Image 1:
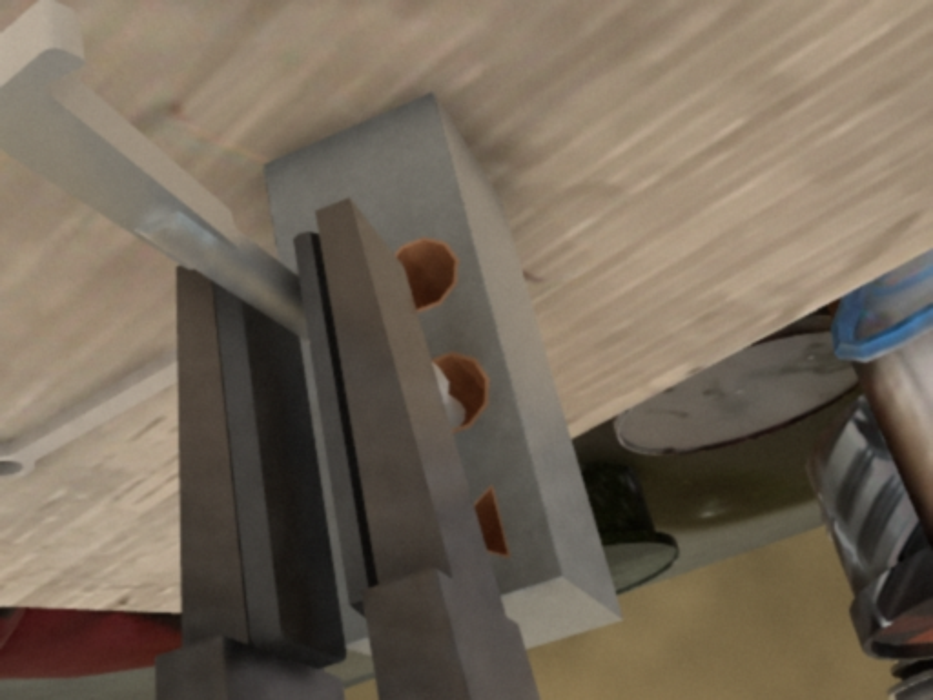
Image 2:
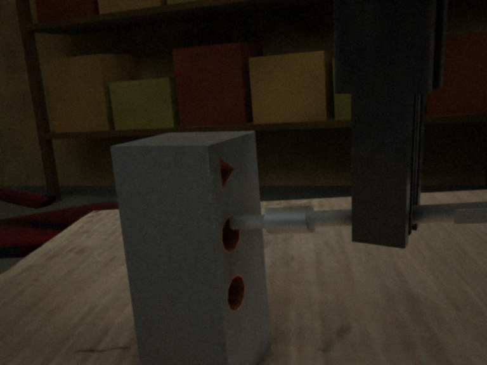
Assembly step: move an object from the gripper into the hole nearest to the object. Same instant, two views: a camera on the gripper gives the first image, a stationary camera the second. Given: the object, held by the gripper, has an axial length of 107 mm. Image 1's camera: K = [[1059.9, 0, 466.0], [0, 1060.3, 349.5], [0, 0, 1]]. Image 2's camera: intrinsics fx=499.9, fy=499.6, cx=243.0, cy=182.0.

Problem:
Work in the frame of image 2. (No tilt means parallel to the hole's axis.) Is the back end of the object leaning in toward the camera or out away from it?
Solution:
toward
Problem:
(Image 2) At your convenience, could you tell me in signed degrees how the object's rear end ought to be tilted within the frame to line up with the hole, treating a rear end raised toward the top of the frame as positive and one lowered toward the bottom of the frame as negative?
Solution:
-6°
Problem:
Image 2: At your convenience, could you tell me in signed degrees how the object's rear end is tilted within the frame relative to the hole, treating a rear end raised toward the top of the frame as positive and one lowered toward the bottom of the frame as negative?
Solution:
+6°
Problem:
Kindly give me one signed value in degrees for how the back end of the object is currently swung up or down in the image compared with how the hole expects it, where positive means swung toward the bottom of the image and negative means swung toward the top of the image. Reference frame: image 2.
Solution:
-6°
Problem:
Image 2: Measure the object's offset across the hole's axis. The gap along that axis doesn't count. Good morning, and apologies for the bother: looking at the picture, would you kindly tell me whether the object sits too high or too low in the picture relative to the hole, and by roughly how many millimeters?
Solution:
Too high, by 4.0 mm
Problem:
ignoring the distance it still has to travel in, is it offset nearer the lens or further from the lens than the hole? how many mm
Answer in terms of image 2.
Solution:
nearer the lens, 1.4 mm
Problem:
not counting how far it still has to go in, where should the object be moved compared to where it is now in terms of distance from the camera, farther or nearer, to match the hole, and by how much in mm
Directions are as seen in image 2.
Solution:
farther, 1.4 mm
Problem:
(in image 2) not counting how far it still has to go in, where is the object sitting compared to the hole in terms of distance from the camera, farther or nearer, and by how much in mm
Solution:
nearer, 1.4 mm
